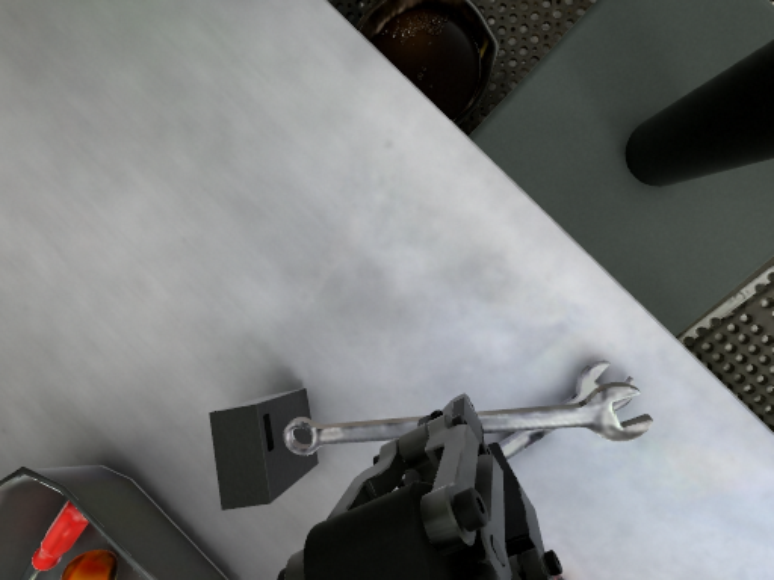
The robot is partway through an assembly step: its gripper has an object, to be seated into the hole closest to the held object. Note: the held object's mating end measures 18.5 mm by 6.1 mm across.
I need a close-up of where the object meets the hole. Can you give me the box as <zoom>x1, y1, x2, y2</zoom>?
<zoom>190, 350, 410, 570</zoom>
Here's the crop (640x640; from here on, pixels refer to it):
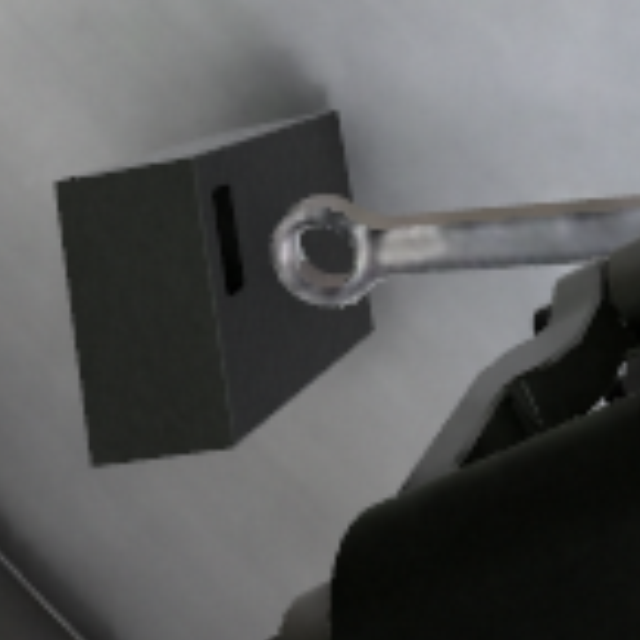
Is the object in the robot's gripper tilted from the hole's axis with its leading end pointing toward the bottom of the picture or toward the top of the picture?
Up
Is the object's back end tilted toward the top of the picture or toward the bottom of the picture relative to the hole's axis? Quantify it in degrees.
Down, 5°
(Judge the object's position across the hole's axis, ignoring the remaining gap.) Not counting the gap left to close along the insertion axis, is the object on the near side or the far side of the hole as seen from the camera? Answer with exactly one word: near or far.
near
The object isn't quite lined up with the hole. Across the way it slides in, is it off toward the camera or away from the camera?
toward
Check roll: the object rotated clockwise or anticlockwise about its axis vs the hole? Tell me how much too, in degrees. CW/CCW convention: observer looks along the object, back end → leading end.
Anticlockwise, 18°
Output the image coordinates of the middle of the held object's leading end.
(277, 254)
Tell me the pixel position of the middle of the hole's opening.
(228, 238)
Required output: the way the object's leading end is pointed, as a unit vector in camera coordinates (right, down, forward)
[-0.97, 0.14, 0.21]
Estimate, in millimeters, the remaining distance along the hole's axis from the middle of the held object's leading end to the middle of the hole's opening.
14.5 mm
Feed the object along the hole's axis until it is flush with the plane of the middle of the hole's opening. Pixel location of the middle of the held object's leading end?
(201, 267)
